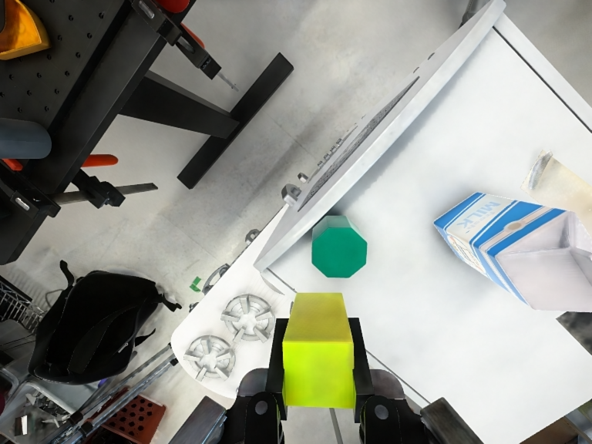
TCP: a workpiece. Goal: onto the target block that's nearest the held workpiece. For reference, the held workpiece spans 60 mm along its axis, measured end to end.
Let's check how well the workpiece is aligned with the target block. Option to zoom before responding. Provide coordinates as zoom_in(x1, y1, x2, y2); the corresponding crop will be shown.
zoom_in(190, 110, 480, 400)
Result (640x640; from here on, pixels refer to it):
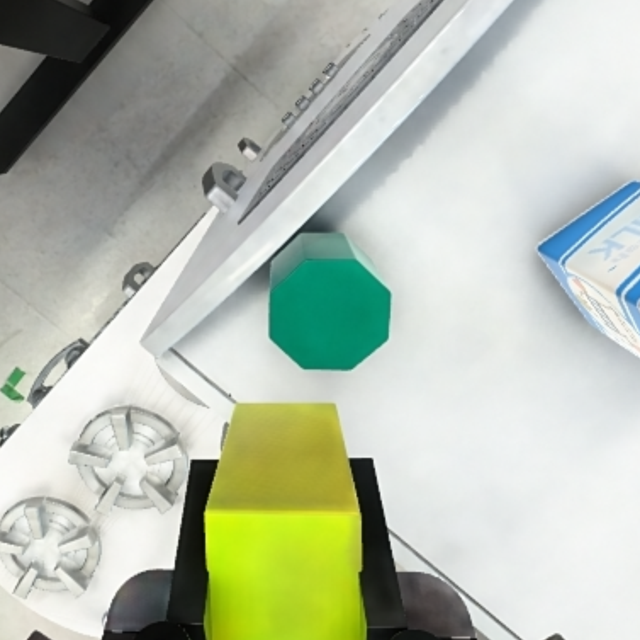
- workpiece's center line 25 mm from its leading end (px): [285, 492]
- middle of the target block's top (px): [329, 318]

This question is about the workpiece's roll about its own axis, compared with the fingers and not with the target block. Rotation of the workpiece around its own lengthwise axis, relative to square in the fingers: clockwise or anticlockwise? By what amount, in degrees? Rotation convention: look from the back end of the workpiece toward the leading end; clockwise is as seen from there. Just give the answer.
1° clockwise
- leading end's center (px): [286, 449]

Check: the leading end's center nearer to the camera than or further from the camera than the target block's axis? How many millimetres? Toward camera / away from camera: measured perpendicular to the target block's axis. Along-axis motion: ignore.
32.5 mm further

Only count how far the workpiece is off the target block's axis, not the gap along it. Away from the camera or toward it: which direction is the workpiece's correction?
Toward the camera.
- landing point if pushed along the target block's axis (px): [285, 415]

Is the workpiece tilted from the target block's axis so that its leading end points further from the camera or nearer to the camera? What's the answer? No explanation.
further

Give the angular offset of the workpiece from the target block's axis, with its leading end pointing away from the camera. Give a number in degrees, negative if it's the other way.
9
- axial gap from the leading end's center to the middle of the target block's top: 19.2 mm

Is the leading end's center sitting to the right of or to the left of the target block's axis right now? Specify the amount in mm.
17.1 mm left

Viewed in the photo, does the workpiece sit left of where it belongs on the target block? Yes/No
Yes
